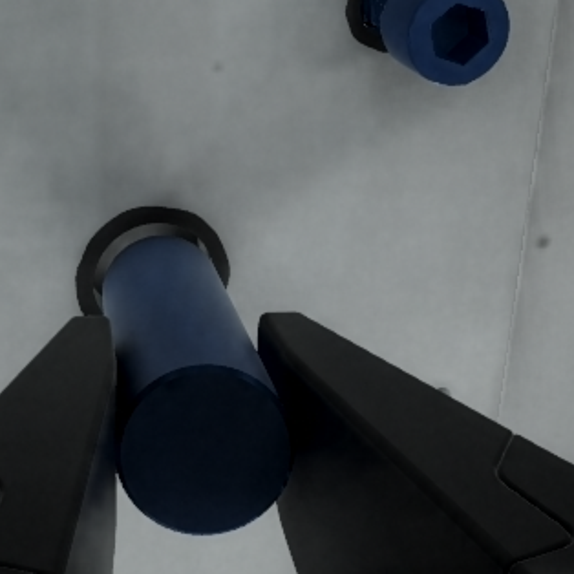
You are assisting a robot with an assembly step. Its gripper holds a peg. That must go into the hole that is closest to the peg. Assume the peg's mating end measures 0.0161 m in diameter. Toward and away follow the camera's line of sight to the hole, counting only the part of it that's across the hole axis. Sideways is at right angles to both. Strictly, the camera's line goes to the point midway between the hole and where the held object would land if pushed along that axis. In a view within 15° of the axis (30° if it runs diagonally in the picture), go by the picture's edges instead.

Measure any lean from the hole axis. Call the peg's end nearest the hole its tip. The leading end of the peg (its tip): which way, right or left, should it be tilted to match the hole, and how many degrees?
Left, 3°
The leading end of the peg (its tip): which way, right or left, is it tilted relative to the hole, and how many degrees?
Right, 3°
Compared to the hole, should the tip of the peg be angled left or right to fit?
Left.
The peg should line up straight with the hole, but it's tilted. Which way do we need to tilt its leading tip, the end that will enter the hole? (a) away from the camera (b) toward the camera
b
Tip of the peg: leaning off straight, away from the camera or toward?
Away
